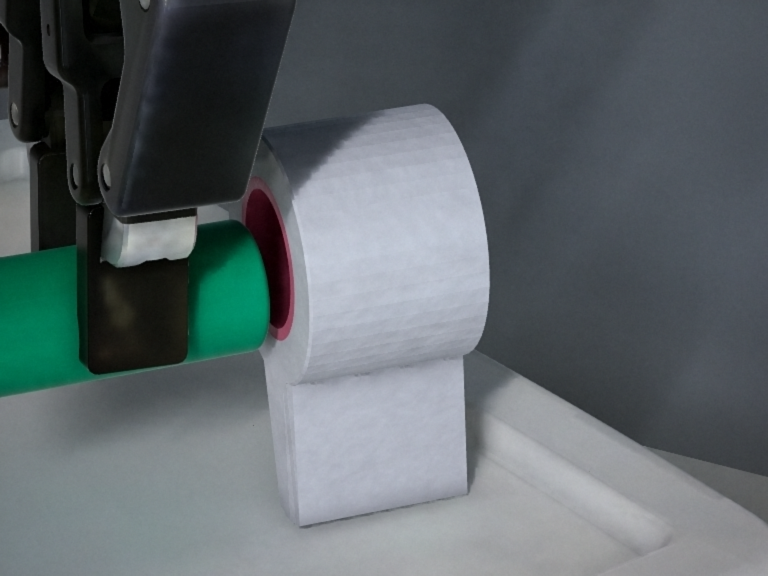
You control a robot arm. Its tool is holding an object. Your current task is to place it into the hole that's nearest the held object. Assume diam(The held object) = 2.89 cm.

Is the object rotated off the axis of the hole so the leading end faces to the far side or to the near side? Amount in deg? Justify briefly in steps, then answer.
Leading end at [247, 284]
50 mm back along its center line: [24, 322]
If it were straight, that would be at [20, 322]
The difference has a component of 3.3 px to the near side
At about 0.95 px/mm, that's 3.3 / 0.95 = 3.5 mm
Its rear end leans asin(3.5 / 50) = 4° that way, so its leading end points to the far side
Final answer: Far side, 4 degrees

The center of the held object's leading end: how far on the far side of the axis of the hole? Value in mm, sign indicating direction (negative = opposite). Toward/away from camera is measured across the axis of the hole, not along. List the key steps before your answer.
Leading end at [247, 284], hole at [267, 258]
Gap along the axis ≈ 4.3 mm
Pushed straight in, it lands at [265, 281]
Its miss has a component of 5.3 px to the far side
Scale that way ≈ 1.28 px/mm
Offset = 5.3 / 1.28 = 4.1 mm
Final answer: 4.1
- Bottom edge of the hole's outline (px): [279, 328]
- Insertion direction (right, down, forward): [0.94, -0.16, 0.31]
